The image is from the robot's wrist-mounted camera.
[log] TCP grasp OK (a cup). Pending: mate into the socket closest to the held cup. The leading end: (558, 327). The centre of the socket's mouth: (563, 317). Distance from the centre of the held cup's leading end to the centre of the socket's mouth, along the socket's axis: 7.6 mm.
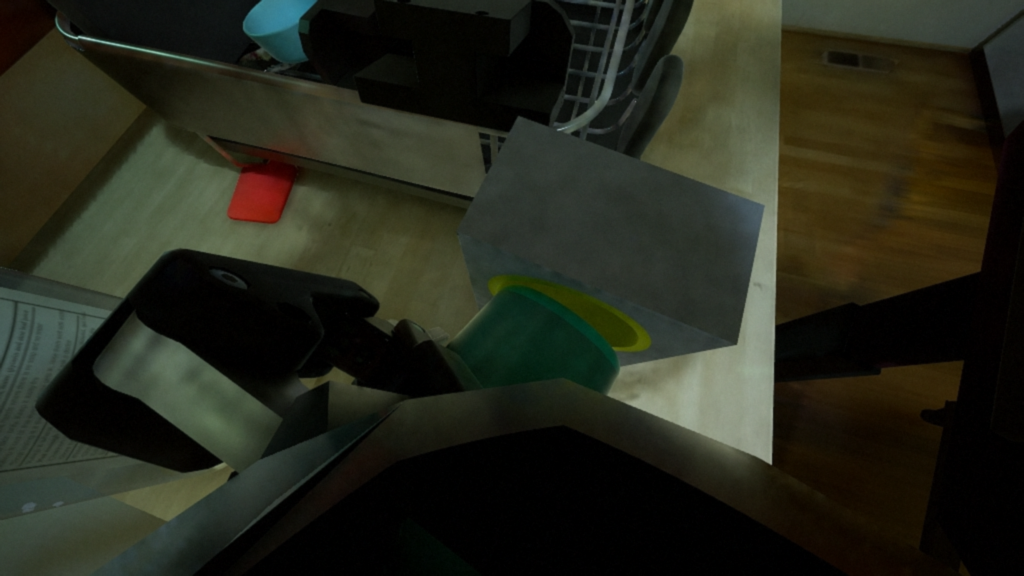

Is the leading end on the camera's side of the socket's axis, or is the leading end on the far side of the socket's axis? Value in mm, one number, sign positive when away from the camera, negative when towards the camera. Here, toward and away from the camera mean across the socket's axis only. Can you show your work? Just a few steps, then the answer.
Leading end at (558, 327), socket at (563, 317)
Gap along the axis ≈ 7.6 mm
Pushed straight in, it lands at (564, 313)
Its miss has a component of 4.1 px towards the camera
Scale that way ≈ 0.57 px/mm
Offset = 4.1 / 0.57 = 7.2 mm
Answer: -7.2
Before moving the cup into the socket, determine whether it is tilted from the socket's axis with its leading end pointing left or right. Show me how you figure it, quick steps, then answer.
Leading end at (558, 327)
20 mm back along its center line: (533, 362)
If it were straight, that would be at (543, 368)
The difference has a component of 11.0 px left
At about 2.27 px/mm, that's 11.0 / 2.27 = 4.8 mm
Its rear end leans asin(4.8 / 20) = 14° that way, so its leading end points right
Answer: Right
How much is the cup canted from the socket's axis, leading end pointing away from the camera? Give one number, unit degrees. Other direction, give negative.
2
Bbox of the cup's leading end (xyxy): [505, 282, 621, 370]
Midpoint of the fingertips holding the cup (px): (501, 394)
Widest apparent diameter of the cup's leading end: 141 px
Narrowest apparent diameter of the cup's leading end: 37 px
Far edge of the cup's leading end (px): (553, 341)
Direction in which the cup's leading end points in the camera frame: [0.60, -0.75, 0.27]
